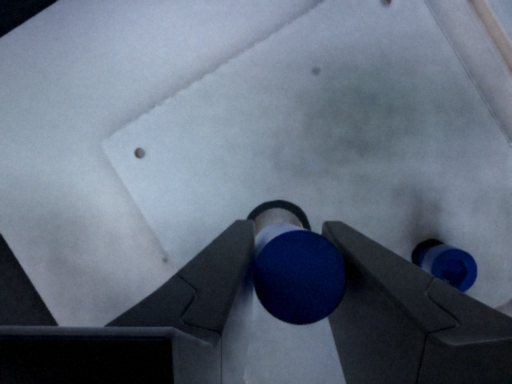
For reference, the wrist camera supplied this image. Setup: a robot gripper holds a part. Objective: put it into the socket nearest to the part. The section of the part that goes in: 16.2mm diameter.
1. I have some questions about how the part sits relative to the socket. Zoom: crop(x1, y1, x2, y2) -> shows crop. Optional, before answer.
crop(190, 160, 390, 360)
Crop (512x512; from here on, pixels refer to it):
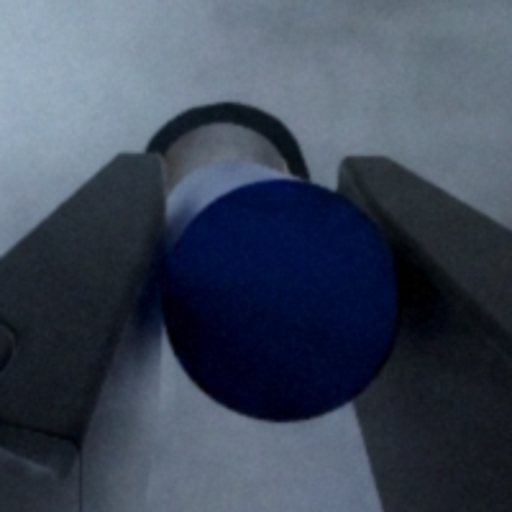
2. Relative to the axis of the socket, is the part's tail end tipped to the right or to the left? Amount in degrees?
Right, 2.1°
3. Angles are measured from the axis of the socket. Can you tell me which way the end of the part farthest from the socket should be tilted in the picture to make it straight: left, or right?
Left
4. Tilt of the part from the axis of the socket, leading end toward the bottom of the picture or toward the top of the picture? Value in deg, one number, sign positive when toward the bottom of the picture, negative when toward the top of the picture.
5.1
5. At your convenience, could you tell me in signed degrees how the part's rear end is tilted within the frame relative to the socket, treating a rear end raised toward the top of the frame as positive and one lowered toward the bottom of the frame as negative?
+5.1°
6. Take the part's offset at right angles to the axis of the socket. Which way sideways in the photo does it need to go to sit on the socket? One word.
left
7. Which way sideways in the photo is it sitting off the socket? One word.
right
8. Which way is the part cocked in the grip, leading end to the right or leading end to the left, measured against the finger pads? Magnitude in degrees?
Right, 0.9°
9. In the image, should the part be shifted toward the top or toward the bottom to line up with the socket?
Toward the top
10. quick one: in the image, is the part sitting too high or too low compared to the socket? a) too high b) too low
b
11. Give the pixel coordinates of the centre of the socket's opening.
(222, 192)
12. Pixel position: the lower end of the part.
(233, 234)
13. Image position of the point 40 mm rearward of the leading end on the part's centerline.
(267, 280)
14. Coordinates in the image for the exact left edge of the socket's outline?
(152, 191)
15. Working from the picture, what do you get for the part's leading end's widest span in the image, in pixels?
151 px
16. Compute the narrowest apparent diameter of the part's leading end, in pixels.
149 px
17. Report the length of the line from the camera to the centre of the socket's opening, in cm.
15.1 cm
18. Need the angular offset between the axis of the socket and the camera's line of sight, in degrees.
8.0°
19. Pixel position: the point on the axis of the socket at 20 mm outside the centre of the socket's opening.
(225, 218)
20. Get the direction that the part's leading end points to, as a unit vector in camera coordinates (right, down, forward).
[-0.01, 0.04, 1.00]
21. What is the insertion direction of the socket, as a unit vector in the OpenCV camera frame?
[0.03, -0.05, 1.00]
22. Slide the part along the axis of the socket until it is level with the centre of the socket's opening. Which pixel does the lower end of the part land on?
(229, 206)
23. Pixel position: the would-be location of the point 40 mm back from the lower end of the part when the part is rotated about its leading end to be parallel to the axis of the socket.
(247, 327)
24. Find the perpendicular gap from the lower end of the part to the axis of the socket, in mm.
2.0 mm
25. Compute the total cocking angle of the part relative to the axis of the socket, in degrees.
5.5°
